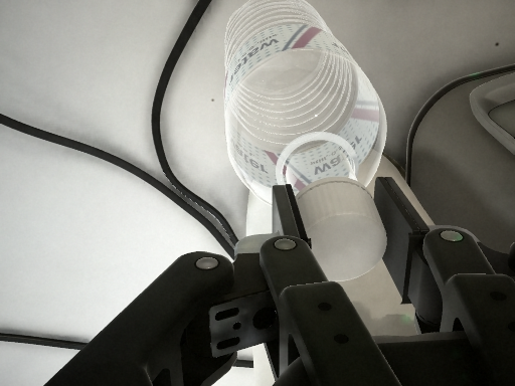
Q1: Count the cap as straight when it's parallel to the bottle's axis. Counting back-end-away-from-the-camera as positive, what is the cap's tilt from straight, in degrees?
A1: 5 degrees
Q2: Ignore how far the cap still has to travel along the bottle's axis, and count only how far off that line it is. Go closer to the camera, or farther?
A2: Closer.
